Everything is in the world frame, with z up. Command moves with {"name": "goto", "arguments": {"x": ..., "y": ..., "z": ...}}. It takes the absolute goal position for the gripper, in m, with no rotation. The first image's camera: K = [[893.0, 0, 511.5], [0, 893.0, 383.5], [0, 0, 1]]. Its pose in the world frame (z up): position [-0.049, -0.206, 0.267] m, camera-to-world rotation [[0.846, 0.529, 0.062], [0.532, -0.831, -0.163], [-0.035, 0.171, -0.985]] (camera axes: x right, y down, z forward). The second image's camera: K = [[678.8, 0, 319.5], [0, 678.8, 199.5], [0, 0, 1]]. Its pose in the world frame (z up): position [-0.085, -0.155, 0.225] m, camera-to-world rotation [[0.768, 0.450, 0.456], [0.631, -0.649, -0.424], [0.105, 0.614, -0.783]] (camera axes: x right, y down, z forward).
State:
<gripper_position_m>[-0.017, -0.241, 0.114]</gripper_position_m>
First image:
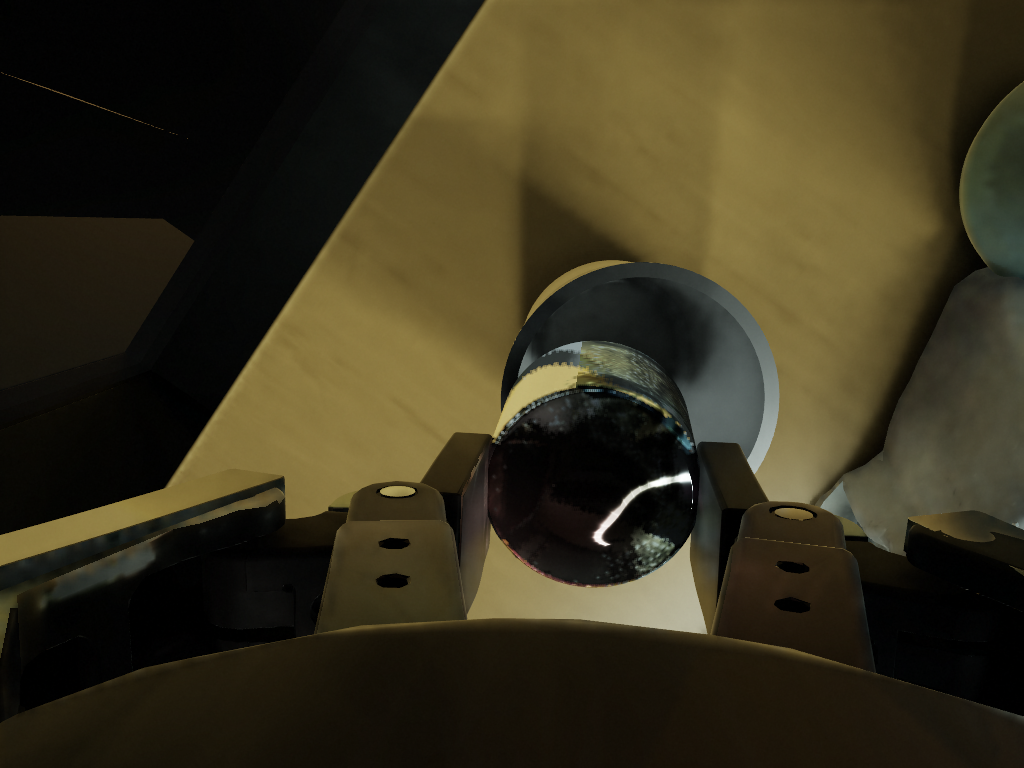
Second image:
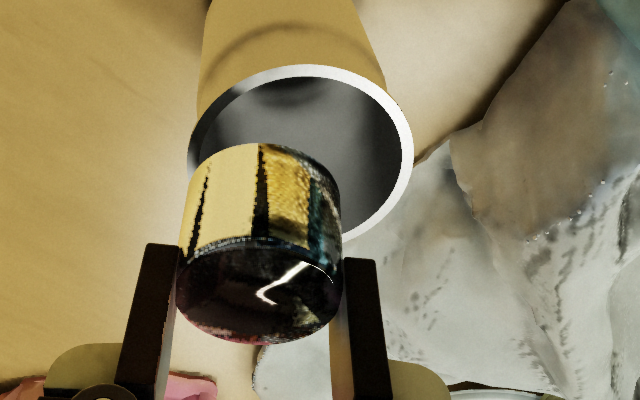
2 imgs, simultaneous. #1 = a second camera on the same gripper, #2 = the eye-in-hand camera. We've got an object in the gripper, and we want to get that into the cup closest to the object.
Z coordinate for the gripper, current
0.114 m
